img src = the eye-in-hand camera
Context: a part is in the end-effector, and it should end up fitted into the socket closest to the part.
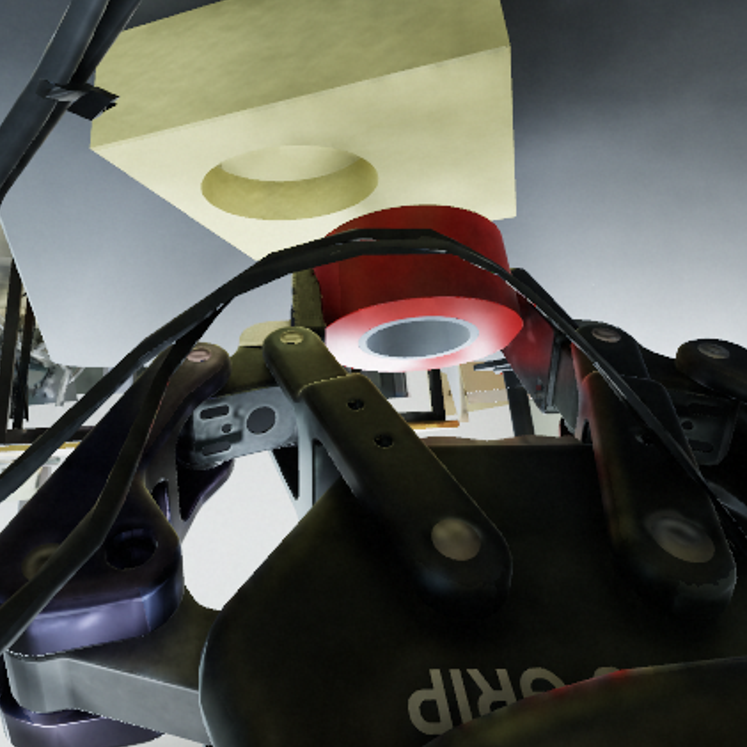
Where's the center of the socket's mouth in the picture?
(290, 188)
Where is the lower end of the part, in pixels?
(405, 255)
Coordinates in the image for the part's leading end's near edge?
(409, 204)
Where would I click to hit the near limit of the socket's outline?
(277, 146)
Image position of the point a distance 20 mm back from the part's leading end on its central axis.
(415, 323)
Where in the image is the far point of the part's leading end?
(402, 294)
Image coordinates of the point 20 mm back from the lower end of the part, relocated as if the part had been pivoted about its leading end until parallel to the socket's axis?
(415, 327)
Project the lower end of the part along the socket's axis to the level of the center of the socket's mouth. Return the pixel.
(394, 173)
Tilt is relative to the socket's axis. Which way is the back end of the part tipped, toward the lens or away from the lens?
Toward the lens
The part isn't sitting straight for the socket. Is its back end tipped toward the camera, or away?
Toward
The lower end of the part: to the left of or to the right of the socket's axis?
right
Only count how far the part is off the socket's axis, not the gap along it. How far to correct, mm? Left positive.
31.0 mm
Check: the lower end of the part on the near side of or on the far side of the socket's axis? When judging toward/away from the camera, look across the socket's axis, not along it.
near side
